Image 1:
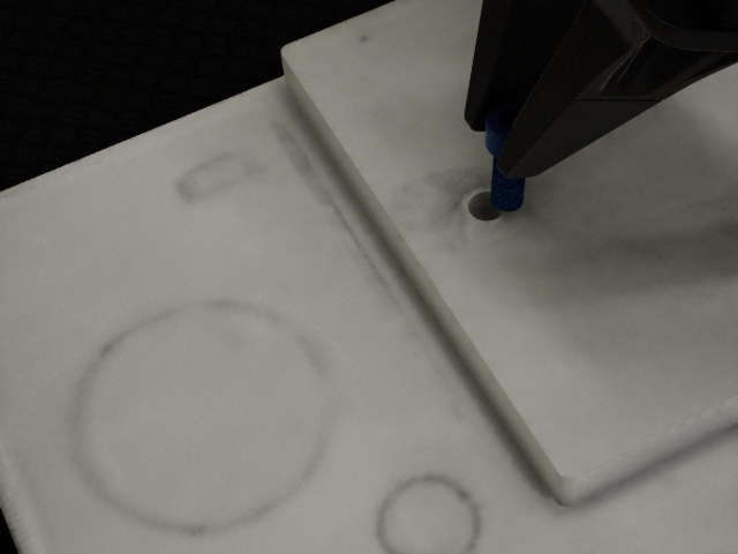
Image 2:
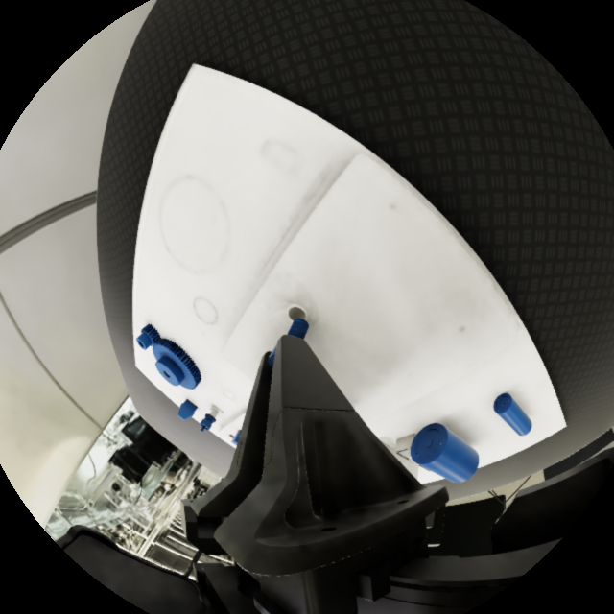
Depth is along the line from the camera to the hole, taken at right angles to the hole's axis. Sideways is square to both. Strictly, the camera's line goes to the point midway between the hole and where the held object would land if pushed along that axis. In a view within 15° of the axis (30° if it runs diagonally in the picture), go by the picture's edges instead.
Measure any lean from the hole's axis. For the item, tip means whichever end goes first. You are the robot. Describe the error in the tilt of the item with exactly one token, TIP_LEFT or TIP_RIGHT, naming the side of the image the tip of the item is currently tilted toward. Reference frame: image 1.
TIP_LEFT

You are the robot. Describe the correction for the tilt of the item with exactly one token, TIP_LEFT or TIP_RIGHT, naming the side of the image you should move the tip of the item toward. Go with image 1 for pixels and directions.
TIP_RIGHT

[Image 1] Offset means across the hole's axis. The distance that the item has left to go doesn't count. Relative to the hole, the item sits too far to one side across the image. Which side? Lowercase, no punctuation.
right

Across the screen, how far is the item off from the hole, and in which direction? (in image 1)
5 mm to the right

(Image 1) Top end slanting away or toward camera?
away

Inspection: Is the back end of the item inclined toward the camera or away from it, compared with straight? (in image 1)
The back end is inclined 3.4° away from the camera.
